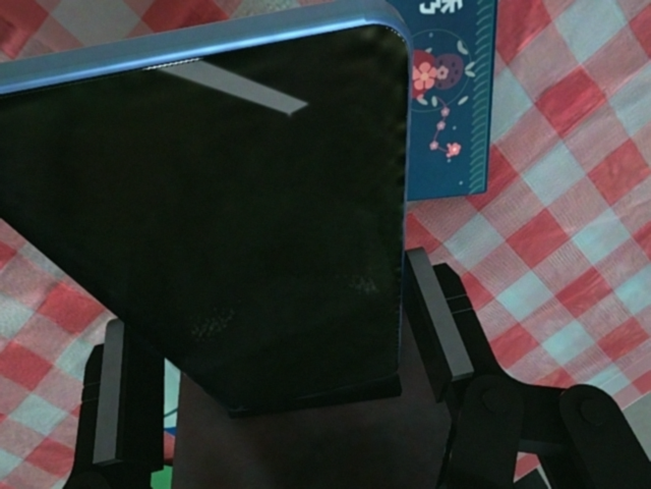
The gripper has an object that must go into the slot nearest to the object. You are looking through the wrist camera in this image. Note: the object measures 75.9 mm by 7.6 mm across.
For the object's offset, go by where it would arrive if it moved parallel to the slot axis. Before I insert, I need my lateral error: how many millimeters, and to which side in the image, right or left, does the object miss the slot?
0.7 mm, right
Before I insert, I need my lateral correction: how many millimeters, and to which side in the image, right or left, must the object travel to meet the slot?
0.7 mm, left
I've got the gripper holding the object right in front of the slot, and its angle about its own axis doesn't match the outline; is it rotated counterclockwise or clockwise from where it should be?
It's rotated 5° counterclockwise from where it should be.
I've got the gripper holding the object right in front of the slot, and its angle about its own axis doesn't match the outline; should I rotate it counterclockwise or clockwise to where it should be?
Rotate it 5° clockwise.
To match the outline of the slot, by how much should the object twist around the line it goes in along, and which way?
Clockwise, 5°.
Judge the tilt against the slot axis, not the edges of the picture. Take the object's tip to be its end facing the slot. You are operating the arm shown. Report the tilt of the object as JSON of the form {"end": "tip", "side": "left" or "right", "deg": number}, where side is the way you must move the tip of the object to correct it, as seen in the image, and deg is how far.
{"end": "tip", "side": "left", "deg": 4}
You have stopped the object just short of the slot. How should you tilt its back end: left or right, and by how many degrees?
Right, 4°
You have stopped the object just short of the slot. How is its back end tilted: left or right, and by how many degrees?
Left, 4°
